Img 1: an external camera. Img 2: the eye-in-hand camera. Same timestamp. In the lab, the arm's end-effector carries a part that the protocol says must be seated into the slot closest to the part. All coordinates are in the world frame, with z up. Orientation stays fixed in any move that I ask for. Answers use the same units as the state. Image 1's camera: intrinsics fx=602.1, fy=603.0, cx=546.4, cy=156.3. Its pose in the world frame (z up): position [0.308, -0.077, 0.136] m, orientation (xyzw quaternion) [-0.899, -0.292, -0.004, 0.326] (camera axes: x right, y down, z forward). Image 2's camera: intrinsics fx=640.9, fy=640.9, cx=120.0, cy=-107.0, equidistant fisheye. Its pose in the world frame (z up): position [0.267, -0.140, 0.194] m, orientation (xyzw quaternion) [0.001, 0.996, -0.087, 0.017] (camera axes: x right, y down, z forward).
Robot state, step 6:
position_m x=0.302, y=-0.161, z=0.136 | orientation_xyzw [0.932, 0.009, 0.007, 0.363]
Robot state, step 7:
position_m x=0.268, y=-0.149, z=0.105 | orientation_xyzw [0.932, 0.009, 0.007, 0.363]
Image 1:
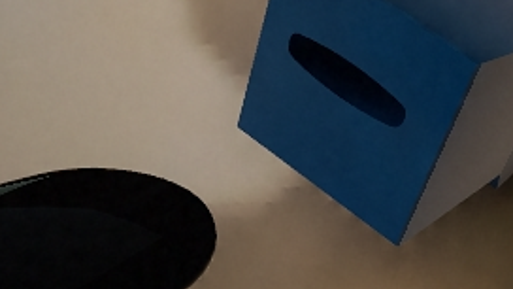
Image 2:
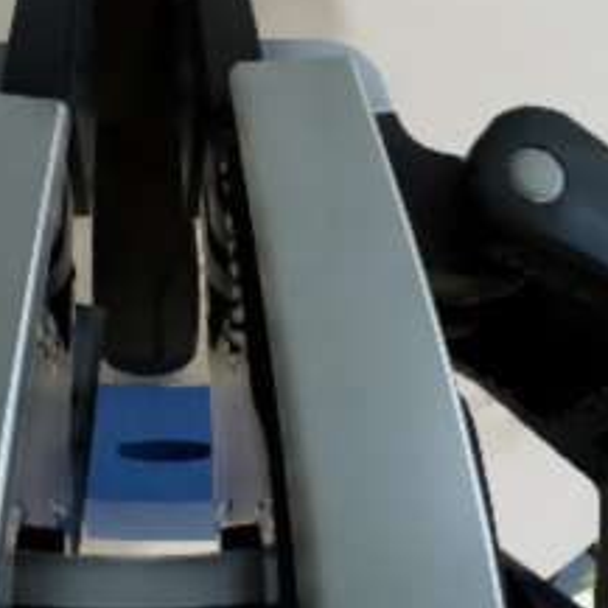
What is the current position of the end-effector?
x=0.268, y=-0.149, z=0.105

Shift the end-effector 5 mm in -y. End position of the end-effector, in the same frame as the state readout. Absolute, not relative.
x=0.268, y=-0.154, z=0.105

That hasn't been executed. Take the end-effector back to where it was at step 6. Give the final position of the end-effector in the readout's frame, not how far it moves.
x=0.302, y=-0.161, z=0.136

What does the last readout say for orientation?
[0.932, 0.009, 0.007, 0.363]

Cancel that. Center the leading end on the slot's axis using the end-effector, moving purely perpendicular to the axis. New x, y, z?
x=0.264, y=-0.146, z=0.111
